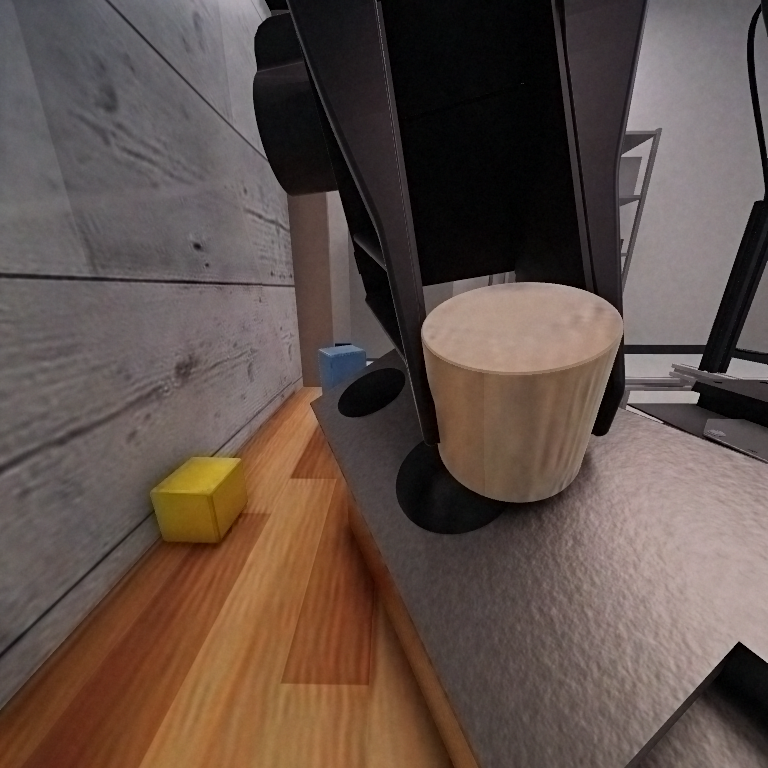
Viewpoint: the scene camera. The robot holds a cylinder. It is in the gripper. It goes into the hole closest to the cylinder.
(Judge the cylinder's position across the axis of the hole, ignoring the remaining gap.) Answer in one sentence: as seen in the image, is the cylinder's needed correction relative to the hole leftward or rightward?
Its needed correction is leftward.

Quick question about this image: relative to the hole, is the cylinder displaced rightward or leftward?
It's displaced rightward.

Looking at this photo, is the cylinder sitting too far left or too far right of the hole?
It's sitting too far right.

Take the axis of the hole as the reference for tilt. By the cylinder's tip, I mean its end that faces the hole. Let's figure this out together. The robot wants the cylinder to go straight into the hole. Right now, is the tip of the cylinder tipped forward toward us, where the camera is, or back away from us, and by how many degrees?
Back away from us, 5 degrees.

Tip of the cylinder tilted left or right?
Left

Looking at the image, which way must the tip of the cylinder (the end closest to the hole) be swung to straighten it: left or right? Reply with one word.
right

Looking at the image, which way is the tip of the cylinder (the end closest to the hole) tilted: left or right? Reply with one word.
left

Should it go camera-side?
No.

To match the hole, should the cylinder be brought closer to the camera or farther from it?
Farther

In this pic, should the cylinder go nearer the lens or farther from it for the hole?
Farther
